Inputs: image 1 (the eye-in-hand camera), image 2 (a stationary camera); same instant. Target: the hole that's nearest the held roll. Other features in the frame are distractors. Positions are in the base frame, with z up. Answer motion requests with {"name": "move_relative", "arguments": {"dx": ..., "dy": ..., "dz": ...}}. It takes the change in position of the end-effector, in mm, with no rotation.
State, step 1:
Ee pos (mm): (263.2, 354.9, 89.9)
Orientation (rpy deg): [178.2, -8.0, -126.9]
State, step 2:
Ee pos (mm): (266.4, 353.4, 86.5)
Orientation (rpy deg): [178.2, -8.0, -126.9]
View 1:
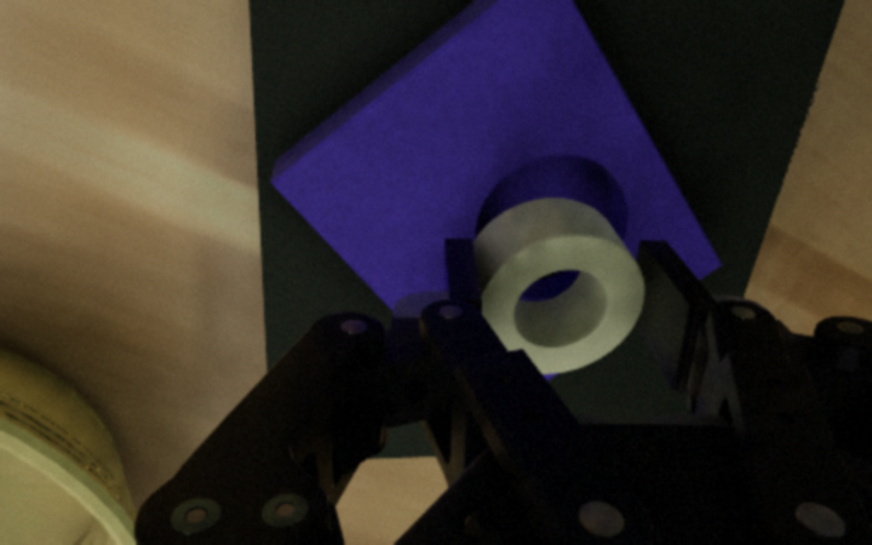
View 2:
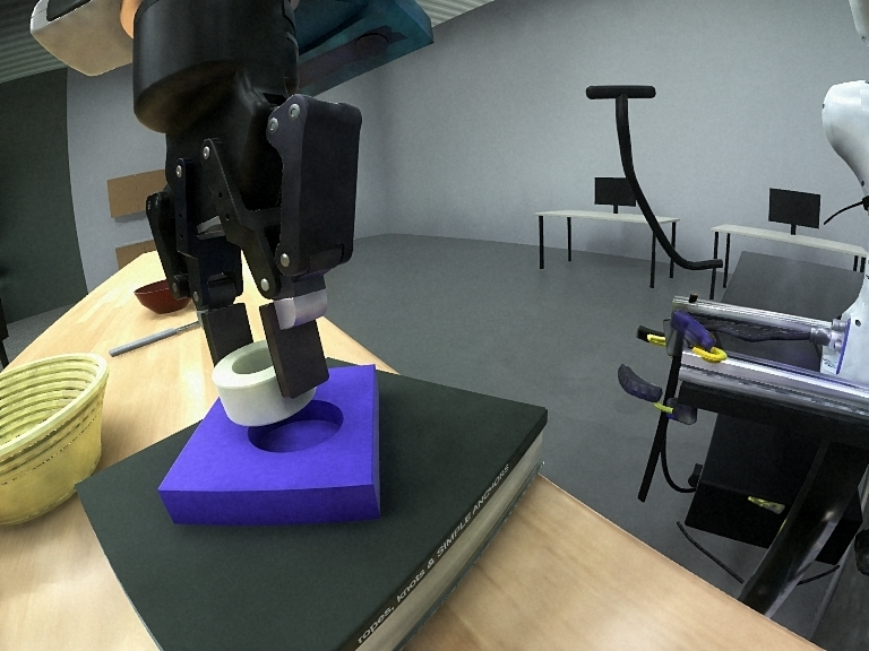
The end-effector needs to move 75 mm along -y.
{"name": "move_relative", "arguments": {"dx": 0.0, "dy": -75.0, "dz": 0.0}}
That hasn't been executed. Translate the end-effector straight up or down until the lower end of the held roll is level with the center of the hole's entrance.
{"name": "move_relative", "arguments": {"dx": 0.0, "dy": 0.0, "dz": -13.8}}
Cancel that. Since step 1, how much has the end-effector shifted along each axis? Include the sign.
(3.2, -1.5, -3.4)
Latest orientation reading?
[178.2, -8.0, -126.9]
